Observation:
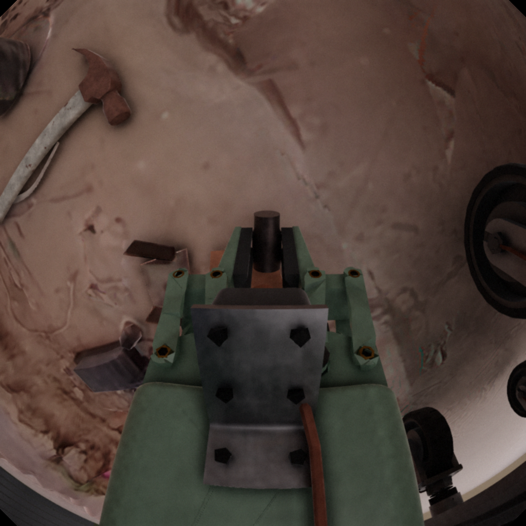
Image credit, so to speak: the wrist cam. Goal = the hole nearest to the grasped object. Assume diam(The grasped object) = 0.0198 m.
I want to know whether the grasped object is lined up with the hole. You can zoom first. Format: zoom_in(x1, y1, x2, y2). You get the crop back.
zoom_in(200, 200, 330, 330)
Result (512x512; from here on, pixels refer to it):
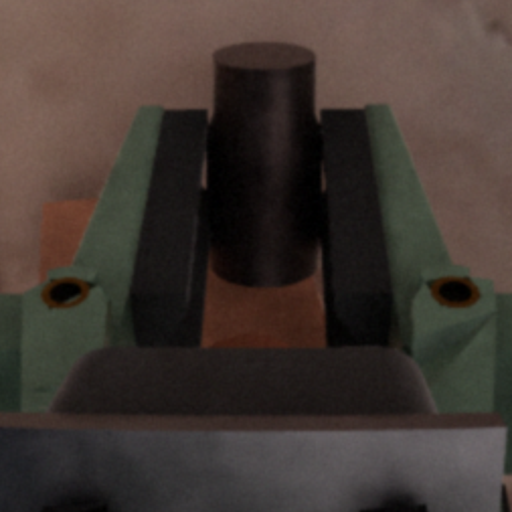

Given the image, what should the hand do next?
Swing the grasped object's back end 11 deg nearer to the camera, pivoting on its leading end. Move the grasped object 2.1 mm to the left and 1.8 mm nearer to the camera. Then push it straight in.

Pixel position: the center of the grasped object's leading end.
[264, 260]

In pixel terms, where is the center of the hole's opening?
[250, 370]

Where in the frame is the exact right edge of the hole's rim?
[305, 371]

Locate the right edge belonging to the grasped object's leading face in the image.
[320, 261]

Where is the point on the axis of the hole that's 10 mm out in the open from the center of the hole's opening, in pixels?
[251, 333]

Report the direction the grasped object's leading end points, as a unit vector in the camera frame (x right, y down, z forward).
[0.01, 0.89, 0.45]

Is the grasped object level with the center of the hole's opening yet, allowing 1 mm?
no

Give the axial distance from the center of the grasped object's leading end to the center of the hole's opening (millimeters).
25.9

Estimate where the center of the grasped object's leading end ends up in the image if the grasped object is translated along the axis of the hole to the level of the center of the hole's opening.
[261, 364]
